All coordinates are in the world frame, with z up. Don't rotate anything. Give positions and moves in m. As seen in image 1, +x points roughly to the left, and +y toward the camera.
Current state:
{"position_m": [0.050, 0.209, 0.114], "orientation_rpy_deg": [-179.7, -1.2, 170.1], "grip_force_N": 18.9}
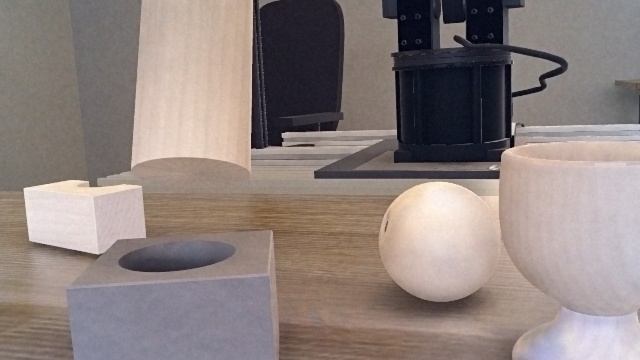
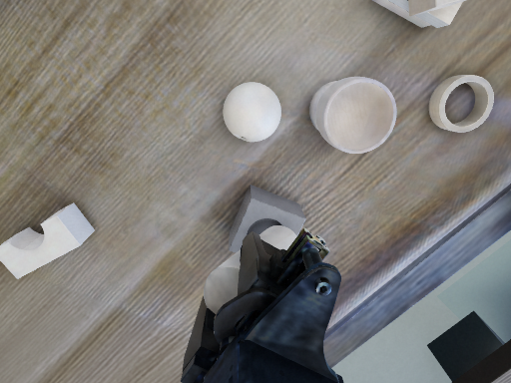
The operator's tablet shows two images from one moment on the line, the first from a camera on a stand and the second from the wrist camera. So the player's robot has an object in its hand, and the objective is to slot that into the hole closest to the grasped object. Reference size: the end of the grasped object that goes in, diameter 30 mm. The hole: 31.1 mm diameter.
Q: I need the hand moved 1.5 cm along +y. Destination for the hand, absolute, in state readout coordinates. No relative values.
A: [0.050, 0.224, 0.114]
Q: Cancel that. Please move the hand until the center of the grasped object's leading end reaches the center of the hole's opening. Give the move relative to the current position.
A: [0.006, -0.005, -0.023]
